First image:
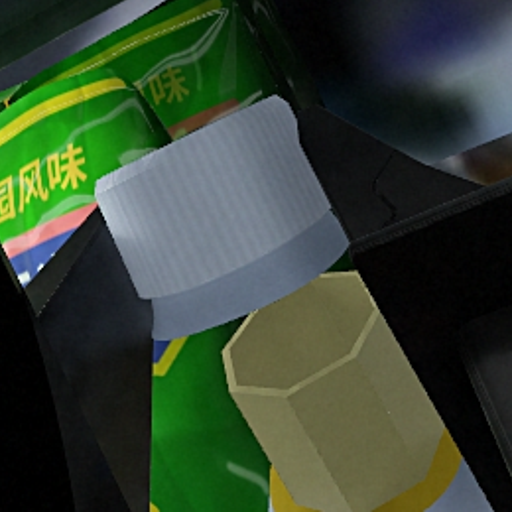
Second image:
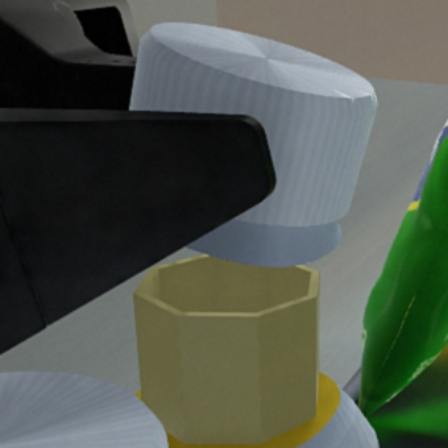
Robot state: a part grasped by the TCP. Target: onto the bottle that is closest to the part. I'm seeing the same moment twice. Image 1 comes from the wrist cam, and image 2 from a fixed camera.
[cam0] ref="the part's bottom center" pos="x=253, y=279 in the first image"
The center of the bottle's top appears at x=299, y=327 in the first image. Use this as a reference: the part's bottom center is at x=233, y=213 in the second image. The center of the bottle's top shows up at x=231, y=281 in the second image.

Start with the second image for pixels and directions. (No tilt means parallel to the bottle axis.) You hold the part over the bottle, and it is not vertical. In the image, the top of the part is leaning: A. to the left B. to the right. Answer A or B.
B
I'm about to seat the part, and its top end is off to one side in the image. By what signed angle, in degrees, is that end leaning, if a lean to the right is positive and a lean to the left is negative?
13°
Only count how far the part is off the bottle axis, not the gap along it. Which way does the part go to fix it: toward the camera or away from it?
Toward the camera, 2.6 mm.
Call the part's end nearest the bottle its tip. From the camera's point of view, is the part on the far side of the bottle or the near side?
The far side
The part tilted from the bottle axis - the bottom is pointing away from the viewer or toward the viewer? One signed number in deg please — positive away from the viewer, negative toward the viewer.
6
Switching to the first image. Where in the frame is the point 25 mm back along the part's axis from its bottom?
x=190, y=144
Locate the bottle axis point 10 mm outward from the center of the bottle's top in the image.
x=271, y=278
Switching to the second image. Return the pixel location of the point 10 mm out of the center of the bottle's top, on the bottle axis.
x=229, y=225
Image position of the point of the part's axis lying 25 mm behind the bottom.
x=264, y=67
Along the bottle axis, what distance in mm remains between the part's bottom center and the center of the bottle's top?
11.2 mm
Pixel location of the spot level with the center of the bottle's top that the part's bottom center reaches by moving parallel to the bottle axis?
x=235, y=276
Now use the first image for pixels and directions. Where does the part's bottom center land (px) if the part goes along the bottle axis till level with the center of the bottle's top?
x=285, y=334
